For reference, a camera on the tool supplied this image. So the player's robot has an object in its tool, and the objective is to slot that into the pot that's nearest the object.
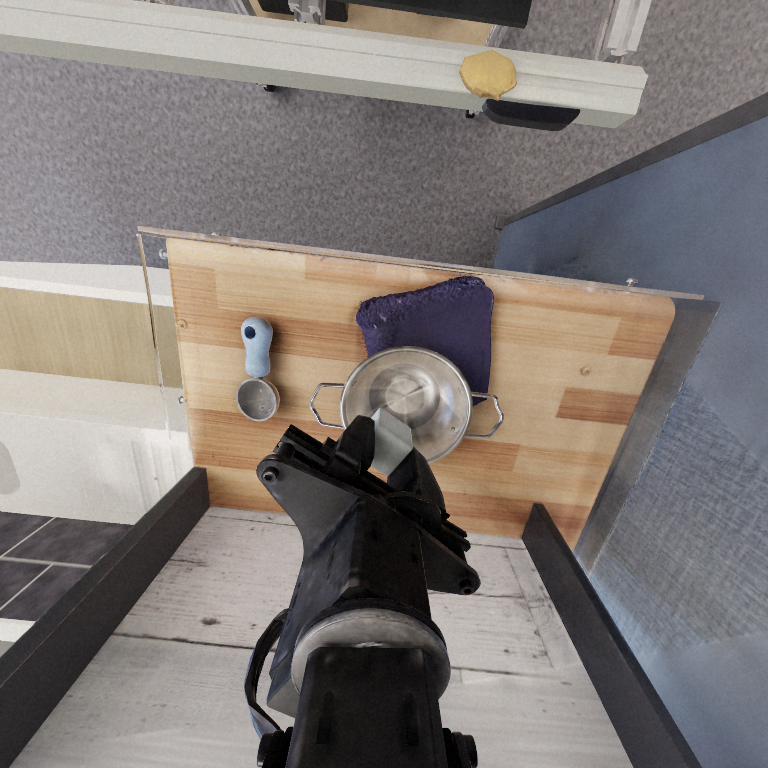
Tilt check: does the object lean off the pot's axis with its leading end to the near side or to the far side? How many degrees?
1 degree to the far side
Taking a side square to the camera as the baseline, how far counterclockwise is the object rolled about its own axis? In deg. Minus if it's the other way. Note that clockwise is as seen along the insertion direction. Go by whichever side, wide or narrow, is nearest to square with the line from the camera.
-34
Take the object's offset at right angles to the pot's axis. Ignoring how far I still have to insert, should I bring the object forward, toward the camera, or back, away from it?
I should bring it back.
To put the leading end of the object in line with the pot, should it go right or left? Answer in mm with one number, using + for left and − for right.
-15.2
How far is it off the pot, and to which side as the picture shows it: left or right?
15.2 mm to the left
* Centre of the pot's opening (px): (406, 412)
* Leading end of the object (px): (384, 431)
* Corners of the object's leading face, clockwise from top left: (379, 406), (411, 427), (388, 454), (357, 434)
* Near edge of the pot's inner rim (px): (404, 351)
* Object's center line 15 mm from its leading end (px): (383, 443)
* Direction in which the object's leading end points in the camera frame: [0.02, -0.33, 0.94]
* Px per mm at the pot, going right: 1.4
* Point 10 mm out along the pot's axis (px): (406, 418)
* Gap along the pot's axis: 34.1 mm
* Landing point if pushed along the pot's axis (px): (385, 408)
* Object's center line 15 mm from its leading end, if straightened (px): (383, 443)
